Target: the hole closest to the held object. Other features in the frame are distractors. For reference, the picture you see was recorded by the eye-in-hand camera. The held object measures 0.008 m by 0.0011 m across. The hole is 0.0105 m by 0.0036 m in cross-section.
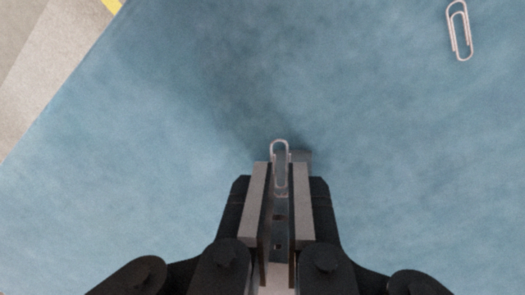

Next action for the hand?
Turn the held object 10° clockwise, as seen from its back end. Then guide it straight in.
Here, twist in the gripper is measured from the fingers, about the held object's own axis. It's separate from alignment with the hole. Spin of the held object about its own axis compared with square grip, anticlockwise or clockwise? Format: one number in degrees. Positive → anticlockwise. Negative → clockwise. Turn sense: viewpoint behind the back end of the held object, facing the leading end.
7
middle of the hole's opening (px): (281, 217)
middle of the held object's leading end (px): (281, 197)
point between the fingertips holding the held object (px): (280, 192)
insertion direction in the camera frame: [0.07, 0.87, 0.49]
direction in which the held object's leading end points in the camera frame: [0.05, 0.86, 0.51]
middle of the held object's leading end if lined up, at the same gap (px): (281, 198)
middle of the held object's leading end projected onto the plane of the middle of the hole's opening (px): (282, 216)
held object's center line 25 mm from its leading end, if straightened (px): (279, 145)
